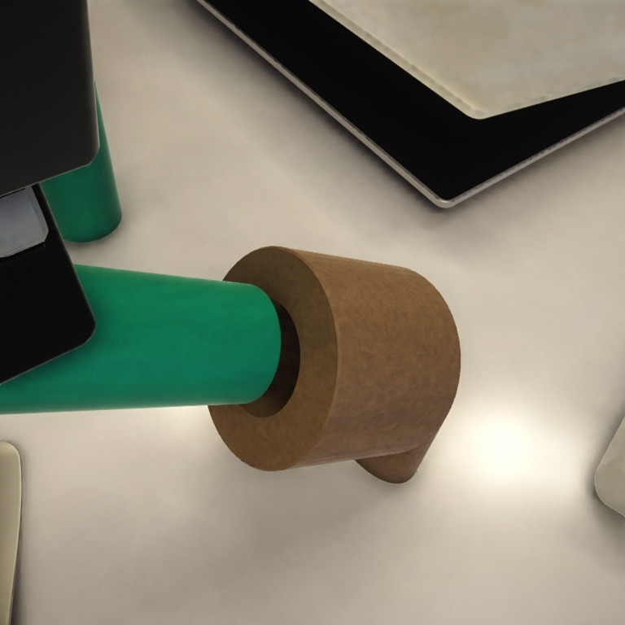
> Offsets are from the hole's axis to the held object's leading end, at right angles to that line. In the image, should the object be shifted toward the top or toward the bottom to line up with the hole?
Toward the bottom

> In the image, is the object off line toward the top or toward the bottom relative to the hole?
Toward the top

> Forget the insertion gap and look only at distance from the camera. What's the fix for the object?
Move it away from the camera.

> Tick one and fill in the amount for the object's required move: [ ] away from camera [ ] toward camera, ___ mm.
Away from camera, 0.7 mm

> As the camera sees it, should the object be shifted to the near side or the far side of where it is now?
the far side
